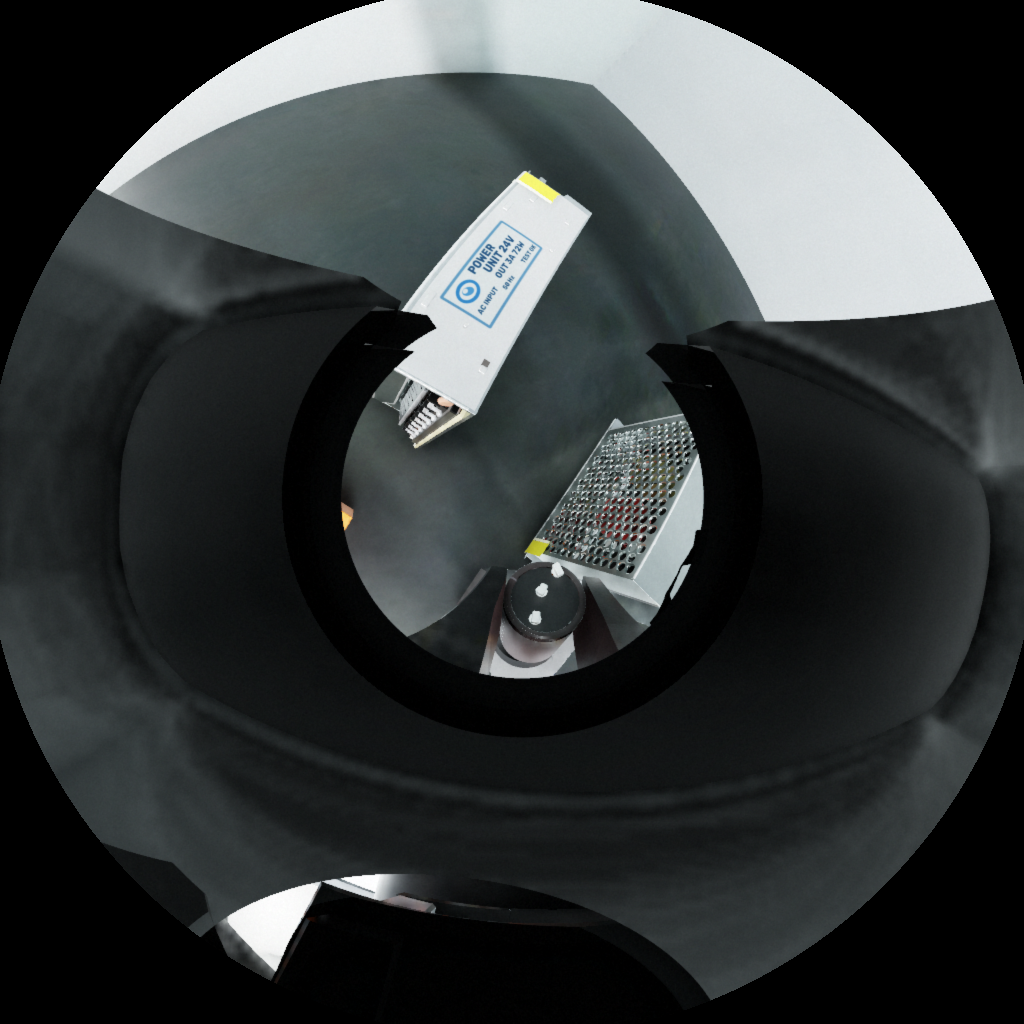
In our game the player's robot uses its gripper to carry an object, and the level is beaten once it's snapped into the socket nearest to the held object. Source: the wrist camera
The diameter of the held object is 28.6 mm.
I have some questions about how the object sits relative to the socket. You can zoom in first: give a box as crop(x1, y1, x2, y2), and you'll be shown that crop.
crop(440, 560, 650, 770)
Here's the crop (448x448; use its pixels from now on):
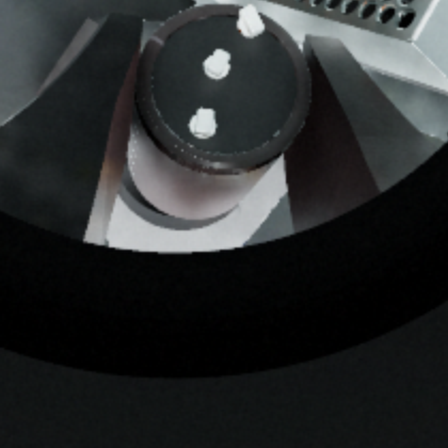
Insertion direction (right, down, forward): [0.04, 0.13, 0.99]
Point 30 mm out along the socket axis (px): [181, 192]
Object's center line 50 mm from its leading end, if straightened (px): [196, 220]
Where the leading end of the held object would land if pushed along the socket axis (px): [193, 150]
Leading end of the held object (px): [193, 156]
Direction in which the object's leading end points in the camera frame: [-0.05, 0.54, 0.84]
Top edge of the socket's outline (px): [182, 88]
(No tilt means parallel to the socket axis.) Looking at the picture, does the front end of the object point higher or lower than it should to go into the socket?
lower
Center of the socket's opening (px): [182, 160]
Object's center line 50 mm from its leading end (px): [225, 82]
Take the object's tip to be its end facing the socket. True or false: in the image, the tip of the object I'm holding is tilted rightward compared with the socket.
False
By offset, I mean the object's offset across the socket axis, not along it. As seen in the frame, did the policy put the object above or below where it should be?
Above
